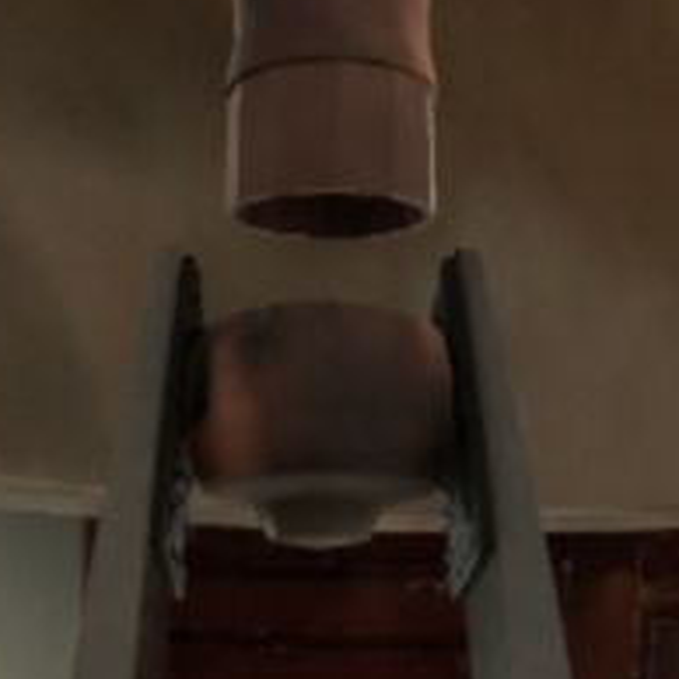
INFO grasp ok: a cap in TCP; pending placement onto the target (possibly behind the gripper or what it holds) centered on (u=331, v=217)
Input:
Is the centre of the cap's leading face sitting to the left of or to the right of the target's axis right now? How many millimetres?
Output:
1.6 mm left
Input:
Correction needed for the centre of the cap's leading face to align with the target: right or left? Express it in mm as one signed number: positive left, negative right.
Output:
-1.6
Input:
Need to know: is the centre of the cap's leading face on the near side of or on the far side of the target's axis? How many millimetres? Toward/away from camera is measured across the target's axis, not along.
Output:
Unclear from this view: somewhere between 7.0 mm to the near side and 4.0 mm to the far side. I'd look again from closer, or from another side.
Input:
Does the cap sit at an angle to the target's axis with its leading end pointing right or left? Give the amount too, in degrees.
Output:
0°
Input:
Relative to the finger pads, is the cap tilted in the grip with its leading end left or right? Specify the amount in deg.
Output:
0°
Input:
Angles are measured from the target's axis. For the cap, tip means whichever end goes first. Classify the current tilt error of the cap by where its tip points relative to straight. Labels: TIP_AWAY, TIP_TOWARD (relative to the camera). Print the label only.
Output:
TIP_AWAY
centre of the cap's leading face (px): (320, 346)
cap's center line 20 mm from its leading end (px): (319, 471)
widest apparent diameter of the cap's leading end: 246 px
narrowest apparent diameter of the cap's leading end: 82 px
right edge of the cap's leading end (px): (443, 346)
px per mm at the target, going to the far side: 1.4
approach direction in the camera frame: [0.02, -0.98, 0.19]
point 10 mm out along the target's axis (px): (330, 277)
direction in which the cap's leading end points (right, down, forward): [0.02, -0.90, 0.43]
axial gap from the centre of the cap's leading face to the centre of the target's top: 21.4 mm
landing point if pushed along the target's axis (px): (321, 214)
